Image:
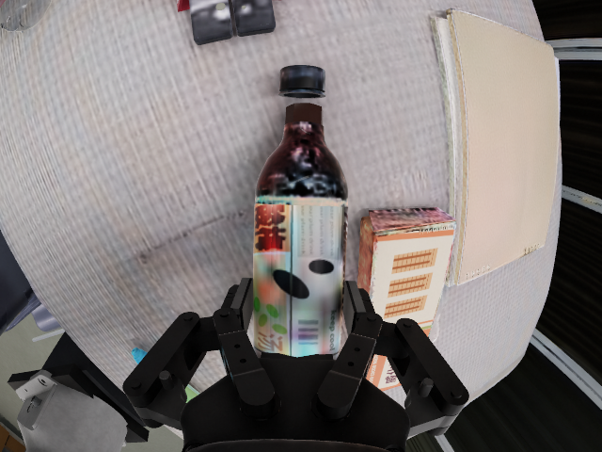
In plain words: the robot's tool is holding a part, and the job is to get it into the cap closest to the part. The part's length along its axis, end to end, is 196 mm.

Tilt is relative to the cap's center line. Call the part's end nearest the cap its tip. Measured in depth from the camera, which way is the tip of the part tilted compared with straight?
Away from the camera
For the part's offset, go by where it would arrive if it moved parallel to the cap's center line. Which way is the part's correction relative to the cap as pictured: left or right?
Left
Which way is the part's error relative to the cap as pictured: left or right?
Right
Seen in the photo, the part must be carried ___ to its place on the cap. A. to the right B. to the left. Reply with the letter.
B
